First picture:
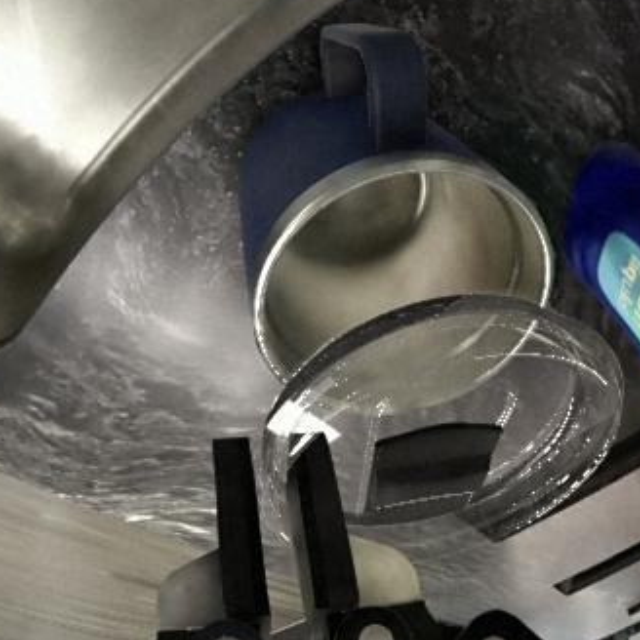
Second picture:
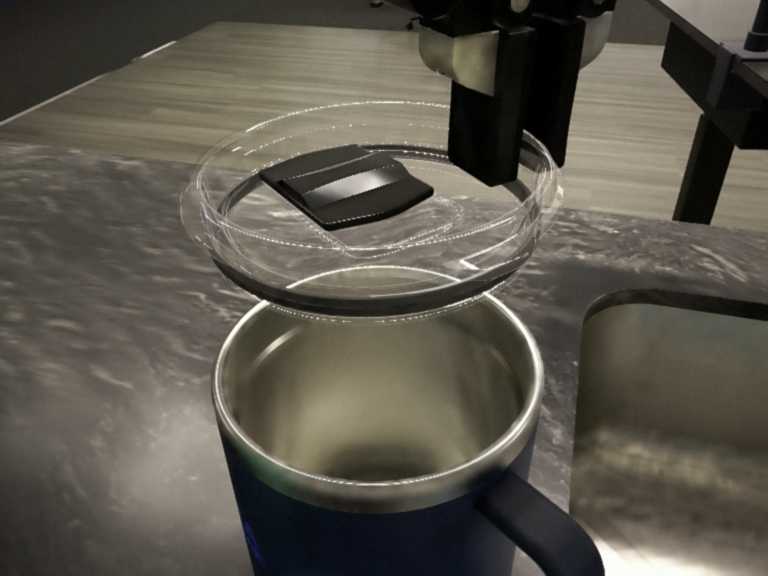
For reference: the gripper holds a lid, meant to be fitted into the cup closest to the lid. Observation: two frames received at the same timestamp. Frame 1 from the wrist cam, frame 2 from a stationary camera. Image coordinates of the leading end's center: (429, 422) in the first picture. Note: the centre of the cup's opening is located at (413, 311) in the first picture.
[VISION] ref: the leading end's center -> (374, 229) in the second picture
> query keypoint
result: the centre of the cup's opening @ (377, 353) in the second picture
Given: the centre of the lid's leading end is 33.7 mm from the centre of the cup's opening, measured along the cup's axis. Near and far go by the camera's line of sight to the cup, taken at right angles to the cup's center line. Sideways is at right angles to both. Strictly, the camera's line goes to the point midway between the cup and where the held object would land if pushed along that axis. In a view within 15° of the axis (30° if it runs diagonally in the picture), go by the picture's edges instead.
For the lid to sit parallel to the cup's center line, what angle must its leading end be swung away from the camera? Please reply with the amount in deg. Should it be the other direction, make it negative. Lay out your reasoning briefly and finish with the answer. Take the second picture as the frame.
If it were straight, the lid would be seen about 60° from end-on
It's seen about 61° from end-on
Its back end leans 61 - 60 = 1° farther from the camera, so its leading end points closer to the camera
Answer: 1

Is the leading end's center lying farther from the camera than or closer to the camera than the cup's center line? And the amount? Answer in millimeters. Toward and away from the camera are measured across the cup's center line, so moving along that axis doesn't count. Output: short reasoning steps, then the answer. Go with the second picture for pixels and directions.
The second picture: leading end at (374, 229), cup at (377, 353)
The first picture: leading end at (429, 422), cup at (413, 311)
Let g be the gap along the axis, d the offset away from the second picture's camera, and s the offset to the right in the second picture
s ≈ 0.2 mm
In the second picture it looks 31.4 mm out along the axis: 0.75 g + 0.66 d = 31.4
In the first picture it looks -8.2 mm across the axis (right is positive): -0.87 d - 0.49 s = -8.2
Solving: g = 33.7 mm, d = 9.3 mm
Answer: 9.3 mm farther

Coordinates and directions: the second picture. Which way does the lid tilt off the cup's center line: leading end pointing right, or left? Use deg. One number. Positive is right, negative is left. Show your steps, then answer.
Leading end at (374, 229)
10 mm back along its center line: (372, 193)
If it were straight, that would be at (373, 193)
The difference has a component of 0.7 px left
At about 4.09 px/mm, that's 0.7 / 4.09 = 0.2 mm
Its back end leans asin(0.2 / 10) = 1° that way, so its leading end points right
Answer: 1

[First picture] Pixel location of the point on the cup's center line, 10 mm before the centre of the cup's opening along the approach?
(424, 334)

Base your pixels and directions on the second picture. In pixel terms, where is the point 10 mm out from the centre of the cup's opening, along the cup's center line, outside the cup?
(376, 324)

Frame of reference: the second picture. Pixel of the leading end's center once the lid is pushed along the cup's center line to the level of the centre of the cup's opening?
(377, 331)

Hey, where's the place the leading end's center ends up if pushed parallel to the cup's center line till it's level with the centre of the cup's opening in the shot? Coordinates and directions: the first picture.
(393, 334)
